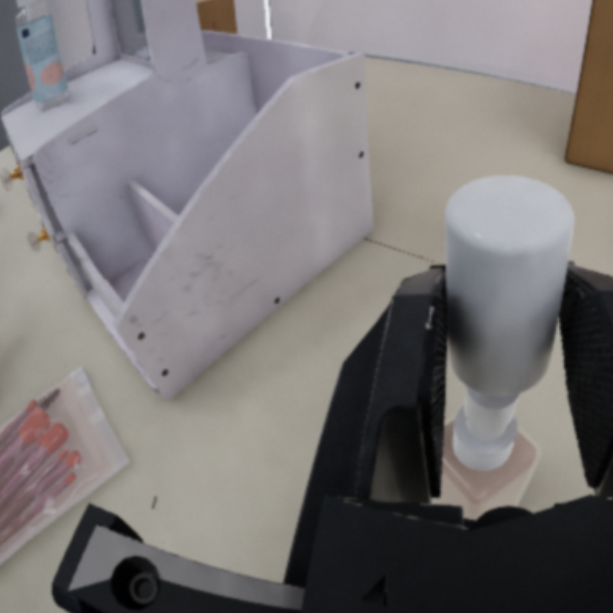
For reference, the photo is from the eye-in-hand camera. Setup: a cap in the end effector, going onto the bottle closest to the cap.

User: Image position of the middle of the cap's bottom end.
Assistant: [499, 354]

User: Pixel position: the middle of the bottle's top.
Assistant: [493, 384]

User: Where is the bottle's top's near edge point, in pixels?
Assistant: [489, 407]

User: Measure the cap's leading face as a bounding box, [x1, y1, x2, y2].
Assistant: [448, 317, 550, 397]

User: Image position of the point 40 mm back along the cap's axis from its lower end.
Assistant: [509, 215]

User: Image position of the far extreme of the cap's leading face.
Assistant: [506, 318]

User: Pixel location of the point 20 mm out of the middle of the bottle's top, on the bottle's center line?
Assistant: [502, 338]

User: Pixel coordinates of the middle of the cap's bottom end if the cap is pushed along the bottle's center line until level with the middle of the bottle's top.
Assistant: [492, 391]

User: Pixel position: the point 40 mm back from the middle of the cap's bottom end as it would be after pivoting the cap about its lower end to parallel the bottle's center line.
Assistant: [523, 218]

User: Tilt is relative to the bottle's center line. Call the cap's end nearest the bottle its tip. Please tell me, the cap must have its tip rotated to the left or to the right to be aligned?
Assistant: To the left.

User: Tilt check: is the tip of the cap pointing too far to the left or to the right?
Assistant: right

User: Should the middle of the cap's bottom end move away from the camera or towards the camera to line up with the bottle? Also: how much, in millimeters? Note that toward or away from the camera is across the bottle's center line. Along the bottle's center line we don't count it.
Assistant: Away, 2.1 mm

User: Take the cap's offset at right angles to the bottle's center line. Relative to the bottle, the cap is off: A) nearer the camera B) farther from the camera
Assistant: A

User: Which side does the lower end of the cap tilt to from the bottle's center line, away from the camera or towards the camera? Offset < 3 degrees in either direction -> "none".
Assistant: none

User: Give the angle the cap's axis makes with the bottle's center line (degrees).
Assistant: 4 degrees
